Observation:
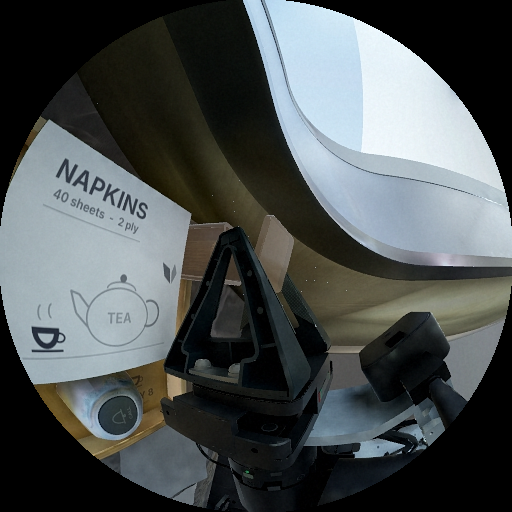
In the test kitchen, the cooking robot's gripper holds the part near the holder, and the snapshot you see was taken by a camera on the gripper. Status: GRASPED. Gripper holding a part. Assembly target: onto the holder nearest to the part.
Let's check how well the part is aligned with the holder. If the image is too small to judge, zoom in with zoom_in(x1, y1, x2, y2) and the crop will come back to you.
zoom_in(160, 190, 320, 350)
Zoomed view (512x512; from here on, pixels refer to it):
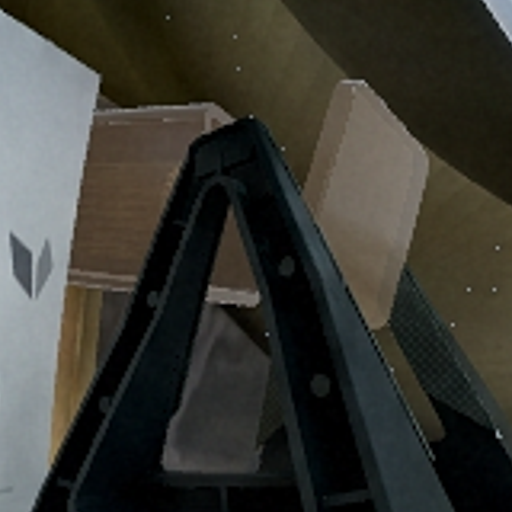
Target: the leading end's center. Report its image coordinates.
[357, 215]
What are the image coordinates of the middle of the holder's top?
[236, 214]
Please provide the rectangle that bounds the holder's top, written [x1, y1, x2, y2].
[181, 95, 277, 308]
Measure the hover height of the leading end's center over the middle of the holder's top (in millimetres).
29
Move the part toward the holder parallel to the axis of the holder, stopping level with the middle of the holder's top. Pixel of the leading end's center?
[214, 210]
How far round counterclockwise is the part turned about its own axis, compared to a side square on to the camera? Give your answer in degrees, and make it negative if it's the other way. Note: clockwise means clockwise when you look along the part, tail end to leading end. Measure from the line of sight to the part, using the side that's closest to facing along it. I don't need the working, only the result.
-11
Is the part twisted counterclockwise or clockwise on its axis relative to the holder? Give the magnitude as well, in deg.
2° clockwise
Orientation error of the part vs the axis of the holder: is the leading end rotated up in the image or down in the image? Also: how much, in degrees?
8° up
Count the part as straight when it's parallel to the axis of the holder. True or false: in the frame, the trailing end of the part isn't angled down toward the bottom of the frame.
False
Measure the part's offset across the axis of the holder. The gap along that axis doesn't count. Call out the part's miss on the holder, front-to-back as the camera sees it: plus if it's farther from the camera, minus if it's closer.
-11 mm
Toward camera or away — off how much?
11 mm toward the camera.
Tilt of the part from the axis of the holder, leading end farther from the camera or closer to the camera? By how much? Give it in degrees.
15° farther
